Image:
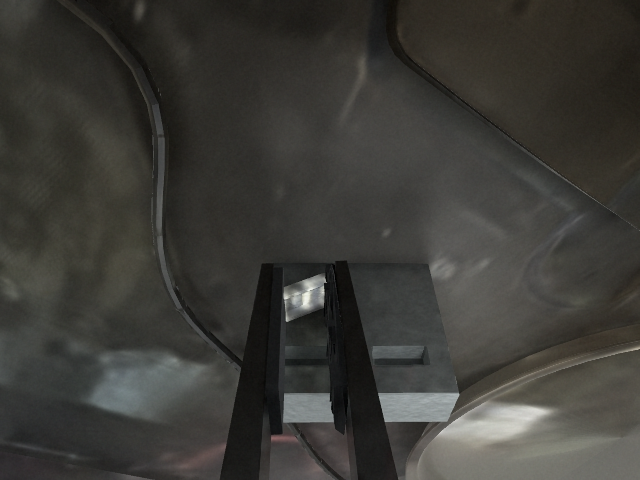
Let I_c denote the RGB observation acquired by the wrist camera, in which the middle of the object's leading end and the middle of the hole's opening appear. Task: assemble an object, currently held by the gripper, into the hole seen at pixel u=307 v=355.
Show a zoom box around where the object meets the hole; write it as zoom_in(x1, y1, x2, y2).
zoom_in(230, 250, 370, 390)
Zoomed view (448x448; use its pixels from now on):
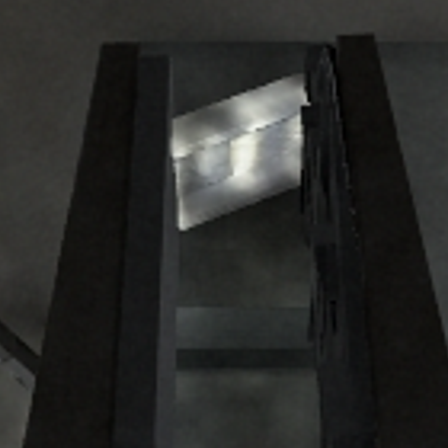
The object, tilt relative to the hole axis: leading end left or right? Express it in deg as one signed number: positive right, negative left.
1.8
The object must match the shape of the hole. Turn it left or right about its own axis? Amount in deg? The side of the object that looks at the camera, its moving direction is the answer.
left, 24.6°
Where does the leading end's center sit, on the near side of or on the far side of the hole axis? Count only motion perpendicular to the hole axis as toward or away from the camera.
far side
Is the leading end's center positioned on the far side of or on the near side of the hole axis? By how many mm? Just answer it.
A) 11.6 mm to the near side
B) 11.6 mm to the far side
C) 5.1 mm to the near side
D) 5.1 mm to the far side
B
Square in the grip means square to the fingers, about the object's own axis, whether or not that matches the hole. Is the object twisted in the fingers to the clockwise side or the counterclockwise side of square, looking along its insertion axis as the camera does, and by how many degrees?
the counterclockwise side, 23.3 degrees
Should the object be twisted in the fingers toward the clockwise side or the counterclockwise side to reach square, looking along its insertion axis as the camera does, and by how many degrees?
the clockwise side, 23.3 degrees
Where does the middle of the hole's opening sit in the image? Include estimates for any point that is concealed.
(248, 338)
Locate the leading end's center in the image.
(242, 192)
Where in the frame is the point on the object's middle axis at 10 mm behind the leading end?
(240, 129)
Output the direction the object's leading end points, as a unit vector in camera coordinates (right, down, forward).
[0.01, 0.72, 0.69]
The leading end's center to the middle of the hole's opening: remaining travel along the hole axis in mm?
9.2 mm
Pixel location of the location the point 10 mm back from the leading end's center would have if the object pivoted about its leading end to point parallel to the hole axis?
(243, 130)
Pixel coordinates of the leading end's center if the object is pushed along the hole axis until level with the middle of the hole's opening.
(242, 244)
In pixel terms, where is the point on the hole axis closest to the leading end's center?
(249, 286)
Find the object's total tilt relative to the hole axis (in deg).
1.8°
